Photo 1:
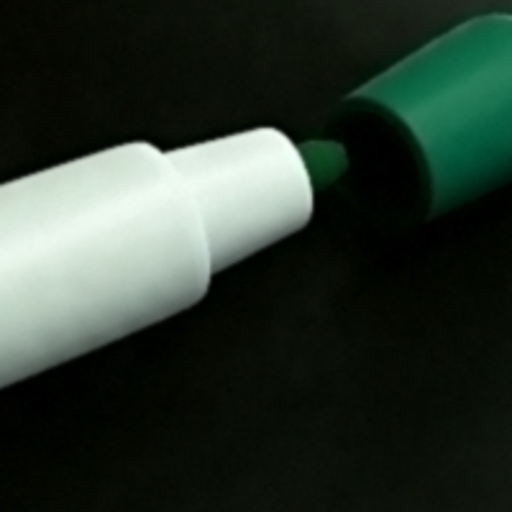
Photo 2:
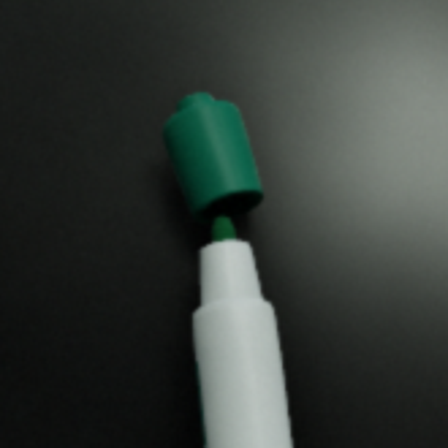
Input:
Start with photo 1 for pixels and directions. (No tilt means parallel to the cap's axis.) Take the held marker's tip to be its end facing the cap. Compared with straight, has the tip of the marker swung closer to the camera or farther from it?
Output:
closer
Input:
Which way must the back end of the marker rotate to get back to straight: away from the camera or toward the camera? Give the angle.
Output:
Toward the camera, 6°
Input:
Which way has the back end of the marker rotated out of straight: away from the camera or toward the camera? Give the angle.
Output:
Away from the camera, 6°
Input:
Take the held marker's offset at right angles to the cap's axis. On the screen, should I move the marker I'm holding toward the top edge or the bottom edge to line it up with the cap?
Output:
bottom
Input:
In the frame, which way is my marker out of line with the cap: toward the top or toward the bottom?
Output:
top
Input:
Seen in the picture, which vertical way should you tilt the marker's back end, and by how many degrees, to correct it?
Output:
Down, 7°
